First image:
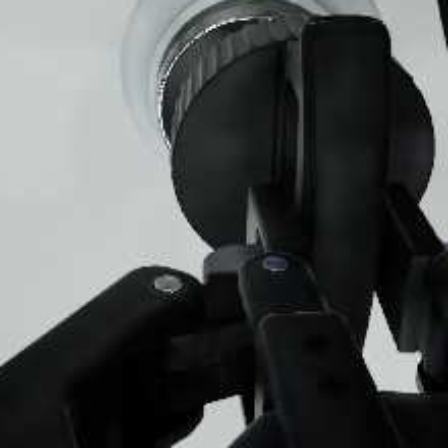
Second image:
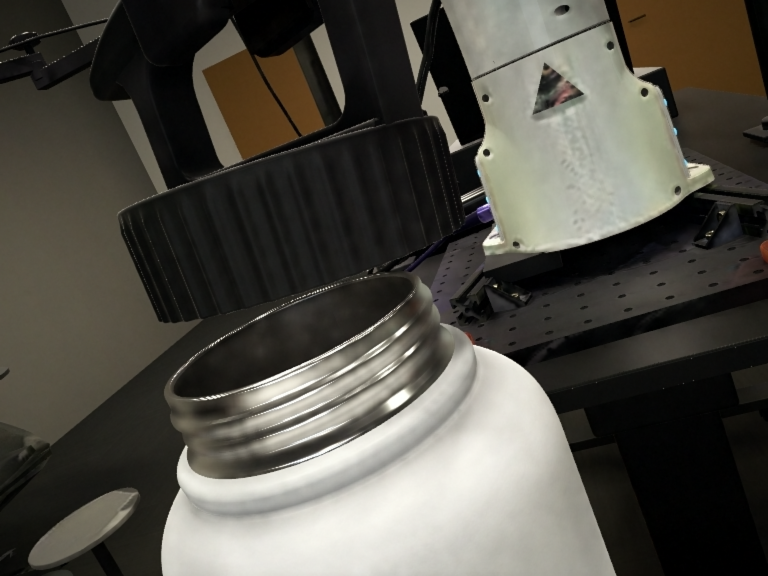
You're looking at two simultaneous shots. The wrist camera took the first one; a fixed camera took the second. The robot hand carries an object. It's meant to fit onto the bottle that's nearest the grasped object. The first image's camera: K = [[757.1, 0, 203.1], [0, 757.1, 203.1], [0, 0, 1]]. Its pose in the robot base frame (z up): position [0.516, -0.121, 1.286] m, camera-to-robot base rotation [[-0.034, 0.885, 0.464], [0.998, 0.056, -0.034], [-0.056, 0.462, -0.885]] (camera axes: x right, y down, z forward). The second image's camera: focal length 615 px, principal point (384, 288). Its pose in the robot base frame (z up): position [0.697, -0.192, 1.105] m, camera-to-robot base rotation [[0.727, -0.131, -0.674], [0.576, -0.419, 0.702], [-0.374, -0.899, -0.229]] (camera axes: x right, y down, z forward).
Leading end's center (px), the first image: (291, 131)
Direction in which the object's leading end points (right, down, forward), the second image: [0.29, 0.94, 0.18]
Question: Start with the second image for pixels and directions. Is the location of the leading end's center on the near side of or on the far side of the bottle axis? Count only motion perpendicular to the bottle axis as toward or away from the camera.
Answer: Far side
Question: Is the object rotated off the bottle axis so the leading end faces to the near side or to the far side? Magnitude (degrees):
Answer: Near side, 2.4°
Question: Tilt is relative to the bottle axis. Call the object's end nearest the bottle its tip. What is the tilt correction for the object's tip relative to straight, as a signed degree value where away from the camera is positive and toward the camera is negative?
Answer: +2.4°
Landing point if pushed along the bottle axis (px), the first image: (290, 120)
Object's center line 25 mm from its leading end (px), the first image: (305, 171)
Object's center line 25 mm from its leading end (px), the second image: (277, 153)
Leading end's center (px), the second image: (314, 265)
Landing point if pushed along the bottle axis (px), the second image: (331, 303)
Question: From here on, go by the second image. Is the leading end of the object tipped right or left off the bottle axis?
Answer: Left
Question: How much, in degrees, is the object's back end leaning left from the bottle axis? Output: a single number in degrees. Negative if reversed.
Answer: -5.5
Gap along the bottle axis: 9.2 mm
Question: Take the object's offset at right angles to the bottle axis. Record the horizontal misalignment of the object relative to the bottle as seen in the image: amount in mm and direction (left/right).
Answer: 9.7 mm right
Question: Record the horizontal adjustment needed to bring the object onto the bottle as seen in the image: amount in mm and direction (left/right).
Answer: 9.7 mm left
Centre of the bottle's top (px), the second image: (292, 327)
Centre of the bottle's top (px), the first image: (253, 111)
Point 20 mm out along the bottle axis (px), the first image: (253, 138)
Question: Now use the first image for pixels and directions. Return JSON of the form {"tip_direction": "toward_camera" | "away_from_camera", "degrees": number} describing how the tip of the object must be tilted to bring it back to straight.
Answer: {"tip_direction": "away_from_camera", "degrees": 2.3}
